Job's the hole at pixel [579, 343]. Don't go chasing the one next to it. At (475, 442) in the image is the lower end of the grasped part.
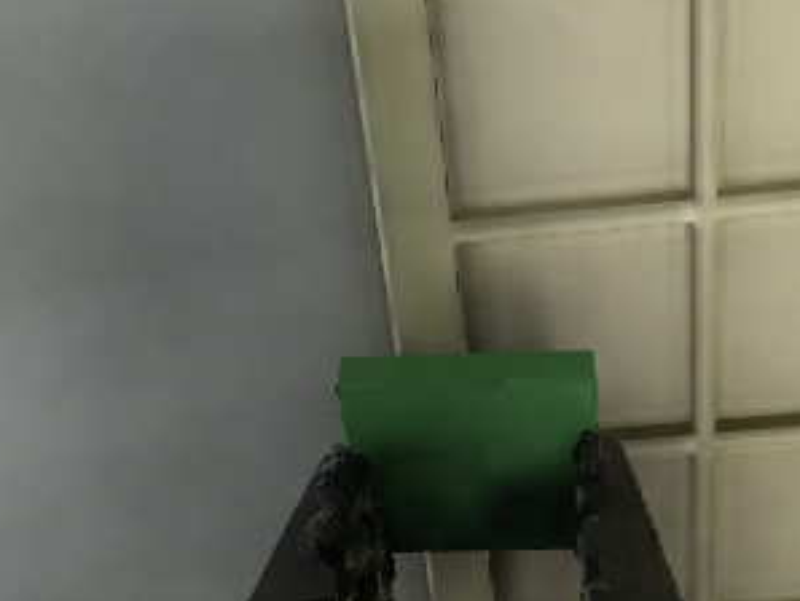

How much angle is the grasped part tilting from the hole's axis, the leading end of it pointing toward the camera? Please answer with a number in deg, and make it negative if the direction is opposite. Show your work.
Leading end at (475, 442)
10 mm back along its center line: (472, 511)
If it were straight, that would be at (473, 490)
The difference has a component of 22.8 px away from the camera
At about 8.35 px/mm, that's 22.8 / 8.35 = 2.7 mm
Its tail end leans asin(2.7 / 10) = 16° that way, so its leading end points toward the camera
So: +16

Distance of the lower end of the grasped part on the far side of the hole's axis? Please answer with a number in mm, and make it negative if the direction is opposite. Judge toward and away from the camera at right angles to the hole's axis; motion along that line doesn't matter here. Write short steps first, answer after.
Leading end at (475, 442), hole at (579, 343)
Gap along the axis ≈ 15.5 mm
Pushed straight in, it lands at (479, 380)
Its miss has a component of 33.5 px away from the camera
Scale that way ≈ 7.62 px/mm
Offset = 33.5 / 7.62 = 4.4 mm
So: +4.4

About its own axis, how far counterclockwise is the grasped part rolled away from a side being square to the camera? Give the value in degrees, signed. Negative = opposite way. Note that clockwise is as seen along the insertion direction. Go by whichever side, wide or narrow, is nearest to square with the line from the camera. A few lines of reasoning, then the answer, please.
Across its leading end, its midline runs from (357, 445) to (595, 439)
Square to the camera, that would run from (356, 436) to (594, 448)
So it's rolled about 6° counterclockwise
So: +6

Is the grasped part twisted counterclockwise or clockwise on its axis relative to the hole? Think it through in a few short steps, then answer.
Across its leading end, its midline runs from (357, 445) to (595, 439)
Matched to the hole, that would run from (358, 448) to (595, 436)
So it's rolled about 2° clockwise
So: clockwise

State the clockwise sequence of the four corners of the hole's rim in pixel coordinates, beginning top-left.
(449, 240), (695, 220), (696, 436), (474, 453)

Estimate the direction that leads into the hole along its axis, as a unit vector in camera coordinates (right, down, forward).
[0.00, -0.50, 0.87]

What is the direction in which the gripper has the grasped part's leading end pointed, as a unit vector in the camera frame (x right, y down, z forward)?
[0.01, -0.72, 0.70]

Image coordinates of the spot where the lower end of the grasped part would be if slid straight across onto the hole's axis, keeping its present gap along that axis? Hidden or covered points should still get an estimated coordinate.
(586, 403)
